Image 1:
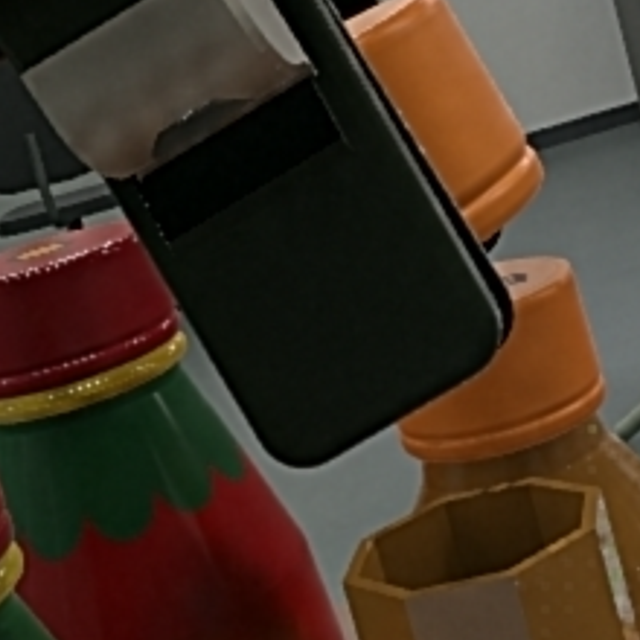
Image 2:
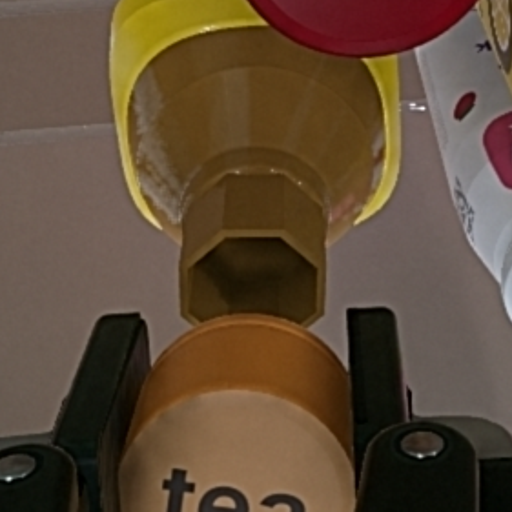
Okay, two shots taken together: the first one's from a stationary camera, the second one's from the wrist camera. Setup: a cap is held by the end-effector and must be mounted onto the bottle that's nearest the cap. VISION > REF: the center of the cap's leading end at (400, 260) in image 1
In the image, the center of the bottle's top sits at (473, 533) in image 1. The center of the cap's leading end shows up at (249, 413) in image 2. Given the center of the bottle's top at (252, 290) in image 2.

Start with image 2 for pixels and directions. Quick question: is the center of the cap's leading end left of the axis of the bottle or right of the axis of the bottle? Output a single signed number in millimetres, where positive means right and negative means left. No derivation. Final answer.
0
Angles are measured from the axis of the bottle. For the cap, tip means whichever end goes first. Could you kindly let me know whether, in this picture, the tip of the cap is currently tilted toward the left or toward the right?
The tip is tilted toward the right.
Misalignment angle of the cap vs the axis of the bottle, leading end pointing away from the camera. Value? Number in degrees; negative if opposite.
14.0
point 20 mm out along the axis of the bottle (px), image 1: (417, 332)
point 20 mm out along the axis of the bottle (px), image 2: (249, 377)
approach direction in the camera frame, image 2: [-0.06, -0.38, 0.92]
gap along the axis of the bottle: 27 mm
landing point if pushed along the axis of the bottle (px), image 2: (253, 291)
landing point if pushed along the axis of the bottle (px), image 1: (475, 532)
